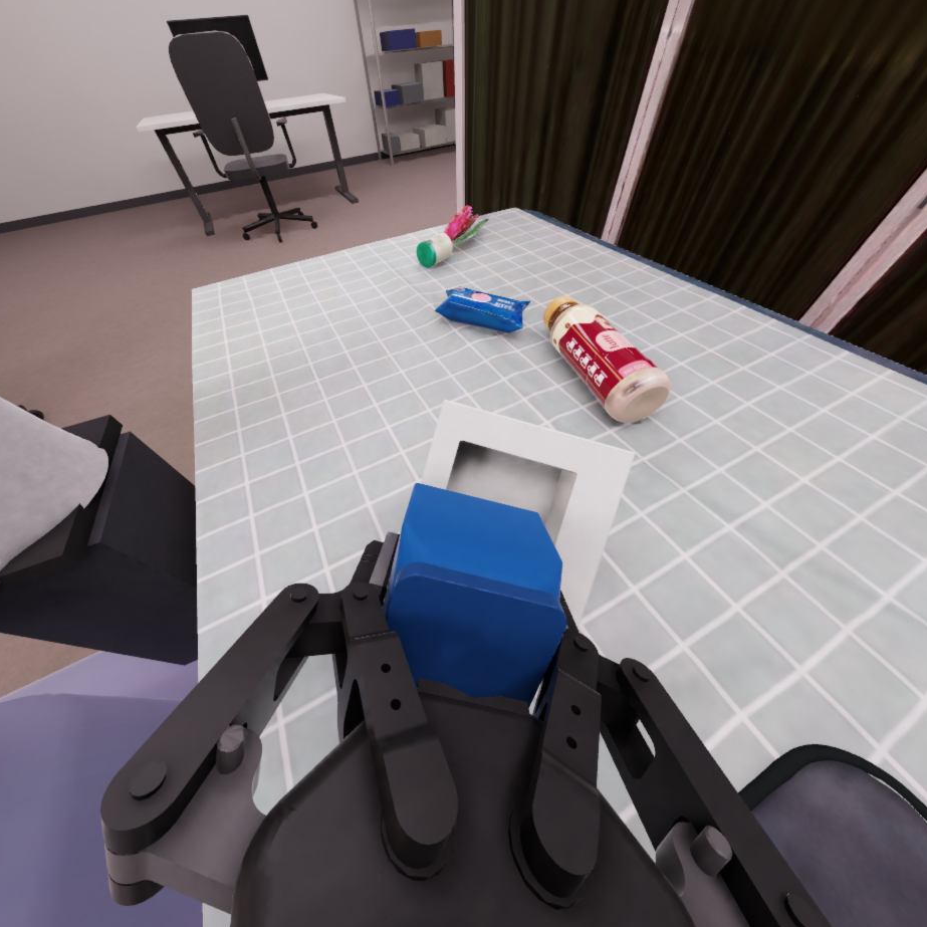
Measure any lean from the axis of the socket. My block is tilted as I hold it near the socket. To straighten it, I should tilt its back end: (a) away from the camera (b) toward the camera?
b

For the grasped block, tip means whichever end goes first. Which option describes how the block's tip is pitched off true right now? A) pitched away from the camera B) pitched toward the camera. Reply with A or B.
B

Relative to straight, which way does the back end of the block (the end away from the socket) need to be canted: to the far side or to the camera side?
Camera side

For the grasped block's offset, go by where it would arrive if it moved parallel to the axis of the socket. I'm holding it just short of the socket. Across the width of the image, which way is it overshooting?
To the left.

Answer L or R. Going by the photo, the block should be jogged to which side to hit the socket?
R

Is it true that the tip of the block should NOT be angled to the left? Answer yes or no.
no

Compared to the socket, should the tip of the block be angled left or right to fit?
Left.

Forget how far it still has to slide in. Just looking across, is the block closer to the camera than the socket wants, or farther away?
farther away

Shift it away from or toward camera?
Toward

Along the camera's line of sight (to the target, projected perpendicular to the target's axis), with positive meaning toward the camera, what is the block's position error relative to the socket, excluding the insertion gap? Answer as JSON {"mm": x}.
{"mm": -9.7}
